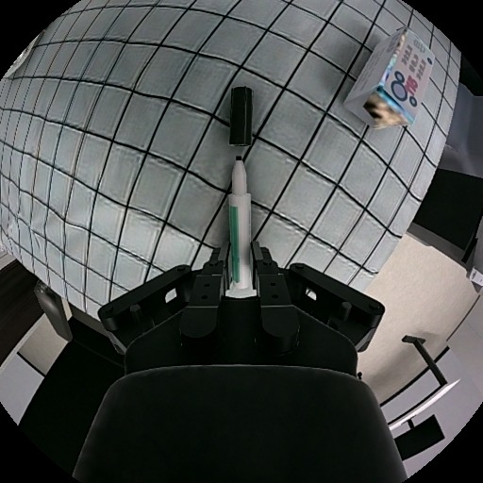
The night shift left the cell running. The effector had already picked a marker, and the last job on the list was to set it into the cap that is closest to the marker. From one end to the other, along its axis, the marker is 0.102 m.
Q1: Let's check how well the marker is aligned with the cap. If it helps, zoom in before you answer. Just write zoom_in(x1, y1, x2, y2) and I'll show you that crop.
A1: zoom_in(190, 110, 290, 210)
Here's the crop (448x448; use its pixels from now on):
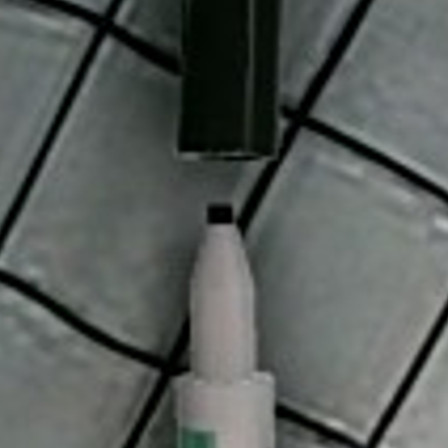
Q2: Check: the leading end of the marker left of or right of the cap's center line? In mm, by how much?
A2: left, 0.8 mm
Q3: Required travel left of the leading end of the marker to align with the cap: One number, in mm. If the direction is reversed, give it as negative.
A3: -0.8
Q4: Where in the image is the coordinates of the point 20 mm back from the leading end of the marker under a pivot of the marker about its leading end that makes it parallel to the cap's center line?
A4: (216, 331)
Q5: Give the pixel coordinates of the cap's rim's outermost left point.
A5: (193, 156)
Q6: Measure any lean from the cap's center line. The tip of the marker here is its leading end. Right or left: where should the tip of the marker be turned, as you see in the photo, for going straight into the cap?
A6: right
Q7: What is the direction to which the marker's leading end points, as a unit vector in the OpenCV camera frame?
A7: [-0.02, -0.93, -0.37]
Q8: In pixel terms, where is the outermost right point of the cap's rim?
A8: (260, 158)
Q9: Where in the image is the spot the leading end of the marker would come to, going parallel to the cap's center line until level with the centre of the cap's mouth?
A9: (222, 157)
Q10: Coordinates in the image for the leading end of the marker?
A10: (220, 205)
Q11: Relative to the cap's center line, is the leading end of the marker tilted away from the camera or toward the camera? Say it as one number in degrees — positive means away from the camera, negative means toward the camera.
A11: 1
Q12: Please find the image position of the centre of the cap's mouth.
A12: (227, 157)
